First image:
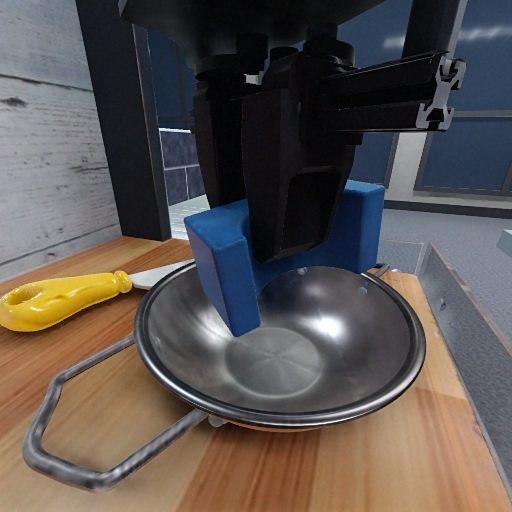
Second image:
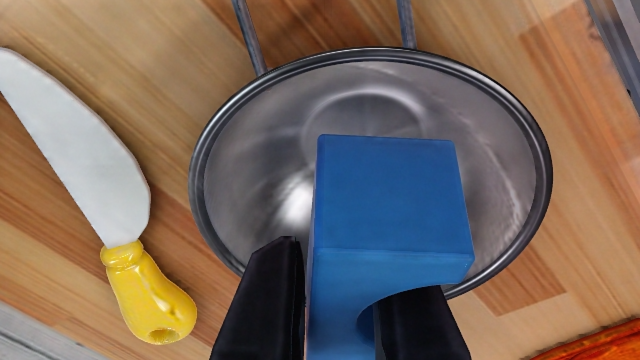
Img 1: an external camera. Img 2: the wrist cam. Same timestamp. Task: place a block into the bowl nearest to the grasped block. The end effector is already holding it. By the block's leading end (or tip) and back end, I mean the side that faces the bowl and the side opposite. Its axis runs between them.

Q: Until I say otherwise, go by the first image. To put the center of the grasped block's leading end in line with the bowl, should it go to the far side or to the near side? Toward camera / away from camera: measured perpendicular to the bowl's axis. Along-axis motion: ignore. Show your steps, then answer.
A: The first image: leading end at [289, 279], bowl at [276, 296]
The second image: leading end at [370, 211], bowl at [367, 210]
Let g be the gap along the axis, d the offset away from the first image's camera, and s the offset to the right in the first image
s ≈ 4.5 mm
In the first image it looks 6.9 mm out along the axis: 0.85 g + 0.53 d - 0.01 s = 6.9
In the second image it looks 0.4 mm out along the axis: 0.71 g - 0.49 d - 0.5 s = 0.4
Solving: g = 6.1 mm, d = 3.4 mm
Answer: Near side
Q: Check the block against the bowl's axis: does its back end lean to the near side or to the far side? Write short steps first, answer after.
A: Leading end at [289, 279]
10 mm back along its center line: [287, 256]
If it were straight, that would be at [291, 254]
The difference has a component of 1.3 px to the near side
At about 1.09 px/mm, that's 1.3 / 1.09 = 1.2 mm
Its back end leans asin(1.2 / 10) = 7° that way, so its leading end points to the far side
Answer: Near side
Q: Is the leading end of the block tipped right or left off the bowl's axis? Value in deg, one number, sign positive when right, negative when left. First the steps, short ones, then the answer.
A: Leading end at [289, 279]
10 mm back along its center line: [287, 256]
If it were straight, that would be at [291, 254]
The difference has a component of 3.8 px left
At about 2.82 px/mm, that's 3.8 / 2.82 = 1.3 mm
Its back end leans asin(1.3 / 10) = 7° that way, so its leading end points right
Answer: 7
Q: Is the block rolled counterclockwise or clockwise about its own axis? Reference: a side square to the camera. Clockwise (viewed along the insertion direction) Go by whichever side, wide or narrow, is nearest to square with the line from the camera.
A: Counterclockwise
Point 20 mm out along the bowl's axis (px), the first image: [279, 247]
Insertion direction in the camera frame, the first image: [-0.01, 0.92, 0.40]
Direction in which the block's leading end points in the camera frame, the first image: [0.14, 0.86, 0.49]
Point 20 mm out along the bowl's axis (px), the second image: [370, 268]
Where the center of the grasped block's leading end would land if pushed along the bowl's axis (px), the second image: [369, 195]
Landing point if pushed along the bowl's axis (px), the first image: [288, 293]
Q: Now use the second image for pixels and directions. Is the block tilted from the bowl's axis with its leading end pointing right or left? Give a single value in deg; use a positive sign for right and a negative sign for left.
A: 0
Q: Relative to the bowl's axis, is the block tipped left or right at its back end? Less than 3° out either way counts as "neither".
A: neither
